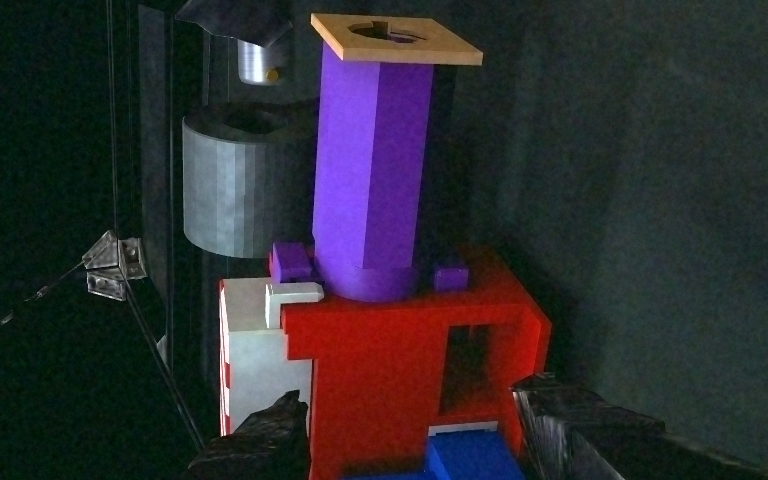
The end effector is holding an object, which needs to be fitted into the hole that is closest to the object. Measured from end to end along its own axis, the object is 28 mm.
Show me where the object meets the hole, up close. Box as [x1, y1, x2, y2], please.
[190, 30, 330, 170]
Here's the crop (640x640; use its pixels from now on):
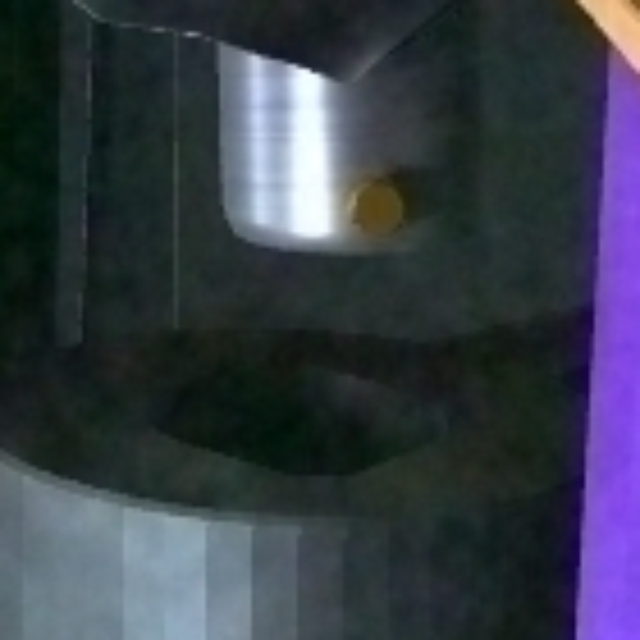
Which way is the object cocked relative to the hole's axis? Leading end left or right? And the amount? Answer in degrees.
2.8° right
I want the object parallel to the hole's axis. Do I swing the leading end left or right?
left
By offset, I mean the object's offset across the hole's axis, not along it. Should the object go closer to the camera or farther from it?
Closer
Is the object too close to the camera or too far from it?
Too far
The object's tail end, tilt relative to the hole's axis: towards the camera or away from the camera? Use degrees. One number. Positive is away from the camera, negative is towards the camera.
3.9
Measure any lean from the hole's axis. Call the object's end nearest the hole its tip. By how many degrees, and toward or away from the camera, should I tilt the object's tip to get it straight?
3.9 degrees, away from the camera.
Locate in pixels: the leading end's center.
(354, 232)
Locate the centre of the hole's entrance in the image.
(296, 415)
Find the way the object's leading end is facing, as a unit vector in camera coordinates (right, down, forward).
[-0.03, 0.93, 0.36]
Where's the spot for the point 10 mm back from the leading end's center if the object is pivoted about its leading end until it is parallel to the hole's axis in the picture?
(358, 100)
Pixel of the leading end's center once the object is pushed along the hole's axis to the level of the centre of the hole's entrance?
(351, 349)
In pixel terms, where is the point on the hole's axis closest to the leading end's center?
(299, 293)
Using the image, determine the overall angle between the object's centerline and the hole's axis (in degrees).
4.8
